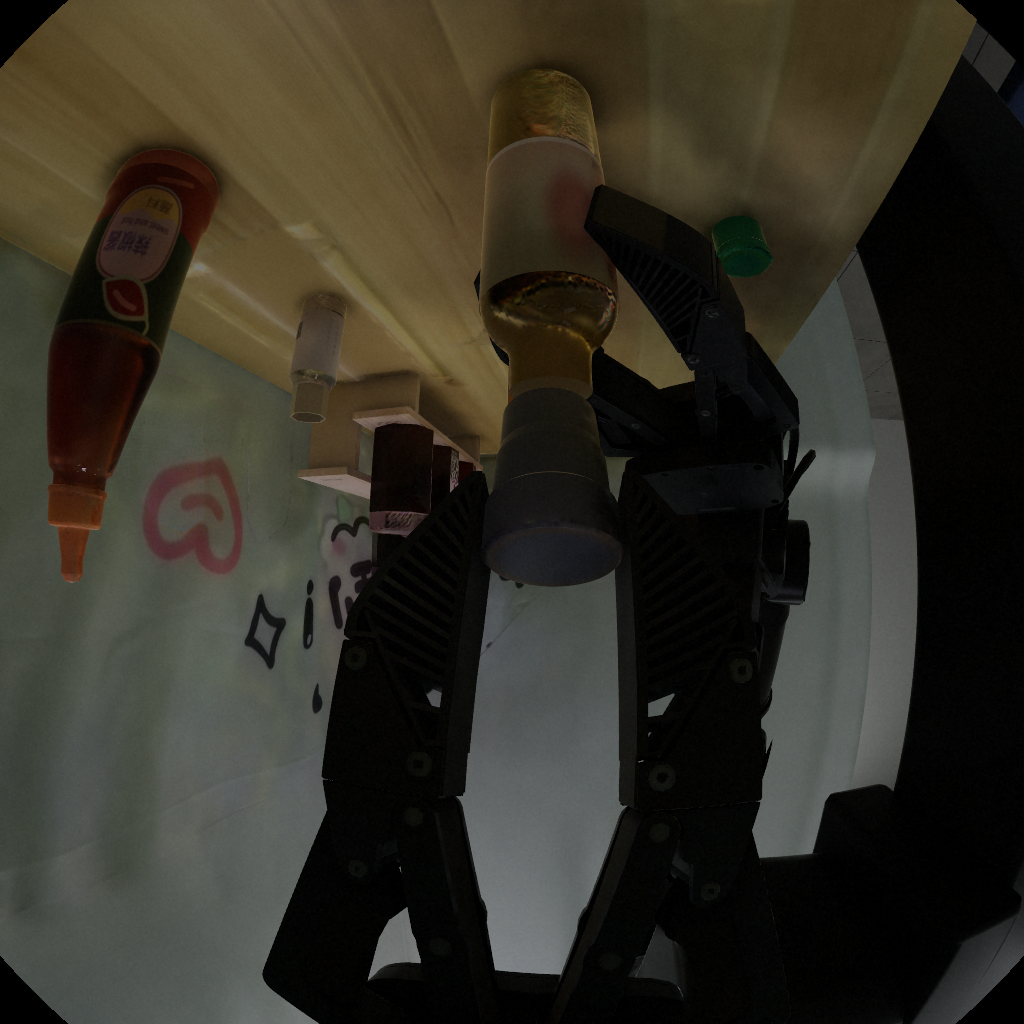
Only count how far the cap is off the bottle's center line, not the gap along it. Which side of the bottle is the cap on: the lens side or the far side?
the lens side

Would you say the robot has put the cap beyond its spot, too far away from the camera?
No

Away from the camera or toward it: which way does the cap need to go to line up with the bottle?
away

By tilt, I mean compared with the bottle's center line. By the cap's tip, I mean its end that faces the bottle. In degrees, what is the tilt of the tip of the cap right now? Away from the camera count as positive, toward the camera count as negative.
+25°

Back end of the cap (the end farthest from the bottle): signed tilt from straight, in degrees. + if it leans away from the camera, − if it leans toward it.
-25°
